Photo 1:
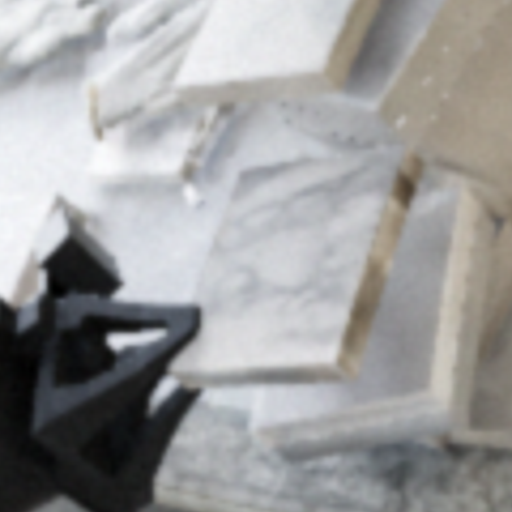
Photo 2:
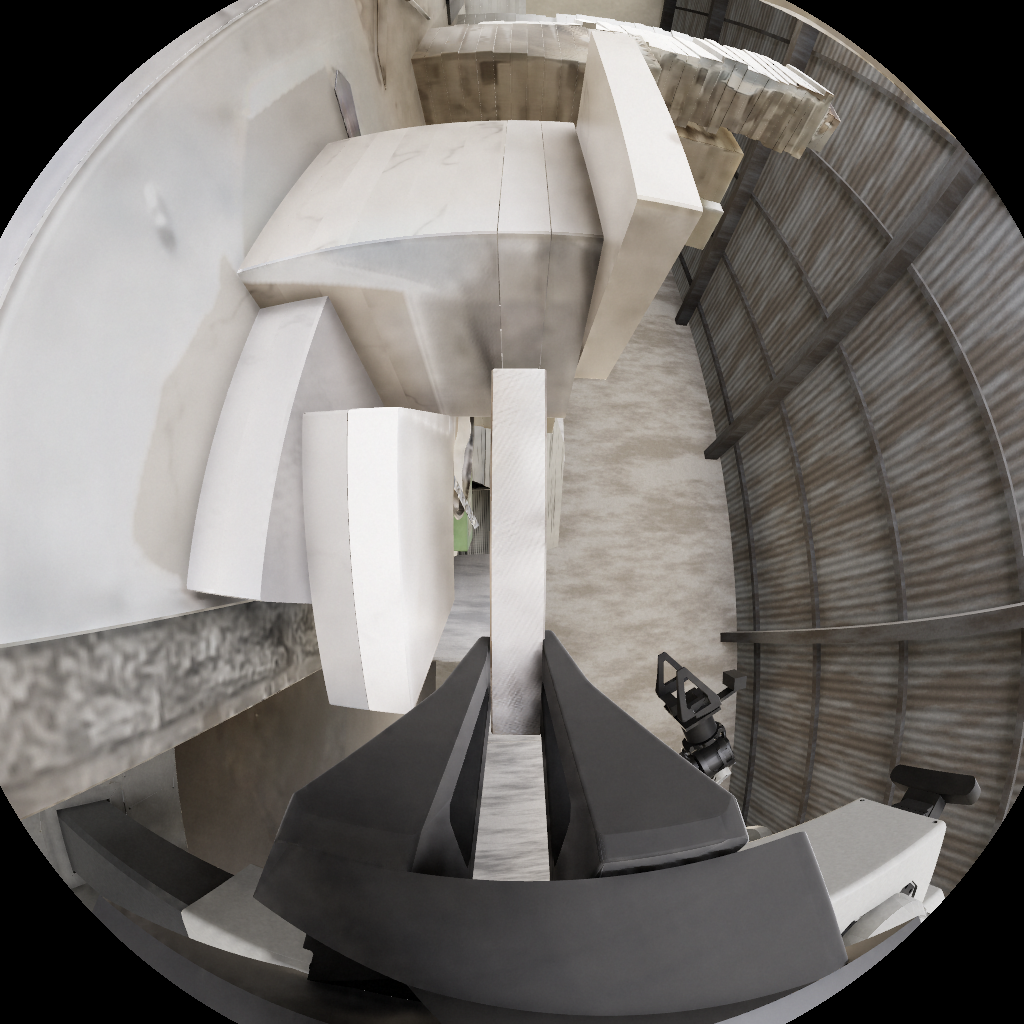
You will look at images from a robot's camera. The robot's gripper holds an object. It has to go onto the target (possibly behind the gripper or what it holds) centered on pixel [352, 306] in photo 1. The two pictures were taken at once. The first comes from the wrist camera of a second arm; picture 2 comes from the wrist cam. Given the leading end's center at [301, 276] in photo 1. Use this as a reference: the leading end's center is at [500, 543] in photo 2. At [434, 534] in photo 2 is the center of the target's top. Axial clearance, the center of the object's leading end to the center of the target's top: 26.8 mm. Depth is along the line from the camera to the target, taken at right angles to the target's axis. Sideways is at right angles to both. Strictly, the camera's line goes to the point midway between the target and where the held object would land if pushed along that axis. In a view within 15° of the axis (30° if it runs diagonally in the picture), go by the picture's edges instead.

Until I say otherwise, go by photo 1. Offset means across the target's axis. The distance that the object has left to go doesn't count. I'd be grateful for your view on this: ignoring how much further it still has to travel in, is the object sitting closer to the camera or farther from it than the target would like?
farther
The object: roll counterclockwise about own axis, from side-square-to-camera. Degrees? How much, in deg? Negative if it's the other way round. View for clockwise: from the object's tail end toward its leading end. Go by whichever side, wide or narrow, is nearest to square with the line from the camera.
32
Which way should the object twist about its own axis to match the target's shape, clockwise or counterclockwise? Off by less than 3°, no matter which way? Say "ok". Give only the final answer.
Counterclockwise
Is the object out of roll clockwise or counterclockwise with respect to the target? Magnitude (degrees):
10° clockwise
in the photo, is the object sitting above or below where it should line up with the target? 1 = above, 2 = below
2
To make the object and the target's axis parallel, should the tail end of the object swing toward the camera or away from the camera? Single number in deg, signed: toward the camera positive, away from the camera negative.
1
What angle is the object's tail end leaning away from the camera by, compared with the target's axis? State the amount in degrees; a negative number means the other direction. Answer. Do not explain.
1
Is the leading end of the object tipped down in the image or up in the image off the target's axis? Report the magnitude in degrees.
0°
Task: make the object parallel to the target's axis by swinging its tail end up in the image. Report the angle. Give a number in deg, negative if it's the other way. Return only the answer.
0
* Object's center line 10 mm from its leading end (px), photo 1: [288, 263]
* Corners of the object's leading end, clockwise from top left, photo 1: [259, 187], [426, 164], [356, 382], [187, 389]
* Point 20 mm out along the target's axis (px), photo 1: [325, 280]
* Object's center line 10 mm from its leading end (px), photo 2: [527, 543]
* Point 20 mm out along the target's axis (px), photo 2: [484, 535]
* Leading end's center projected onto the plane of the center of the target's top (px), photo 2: [430, 541]
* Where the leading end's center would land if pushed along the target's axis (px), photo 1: [337, 311]
